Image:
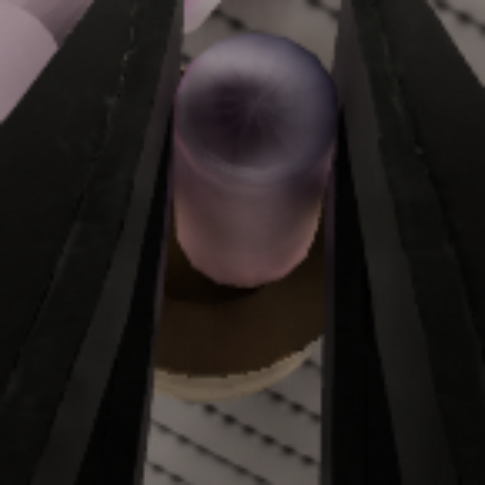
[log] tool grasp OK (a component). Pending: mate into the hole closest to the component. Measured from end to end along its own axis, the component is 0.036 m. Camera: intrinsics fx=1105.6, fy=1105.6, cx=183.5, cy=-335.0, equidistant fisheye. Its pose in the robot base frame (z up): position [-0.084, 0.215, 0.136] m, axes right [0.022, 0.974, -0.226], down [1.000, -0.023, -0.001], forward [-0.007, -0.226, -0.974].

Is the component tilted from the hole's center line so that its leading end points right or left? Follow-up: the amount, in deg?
right, 1 degree
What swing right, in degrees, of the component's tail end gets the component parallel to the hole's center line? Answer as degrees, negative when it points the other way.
1
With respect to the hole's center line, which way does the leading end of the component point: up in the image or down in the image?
down
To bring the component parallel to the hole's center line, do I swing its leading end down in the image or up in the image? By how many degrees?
up, 2 degrees
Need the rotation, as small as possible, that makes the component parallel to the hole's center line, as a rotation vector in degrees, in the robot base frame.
[-1, 2, -1]
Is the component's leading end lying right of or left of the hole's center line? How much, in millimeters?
right, 4 mm
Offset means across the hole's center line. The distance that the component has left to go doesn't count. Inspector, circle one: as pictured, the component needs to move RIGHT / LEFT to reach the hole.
Left
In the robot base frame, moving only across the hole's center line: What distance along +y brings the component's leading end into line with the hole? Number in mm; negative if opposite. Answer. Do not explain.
-4
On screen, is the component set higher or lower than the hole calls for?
lower
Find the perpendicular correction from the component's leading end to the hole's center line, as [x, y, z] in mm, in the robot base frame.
[-0.9, -4.1, 0.2]
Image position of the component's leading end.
(245, 221)
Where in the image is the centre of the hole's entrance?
(208, 215)
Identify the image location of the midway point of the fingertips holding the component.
(260, 7)
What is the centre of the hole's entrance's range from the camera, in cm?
12.6 cm
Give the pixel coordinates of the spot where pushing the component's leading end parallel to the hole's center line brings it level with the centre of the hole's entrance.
(245, 224)
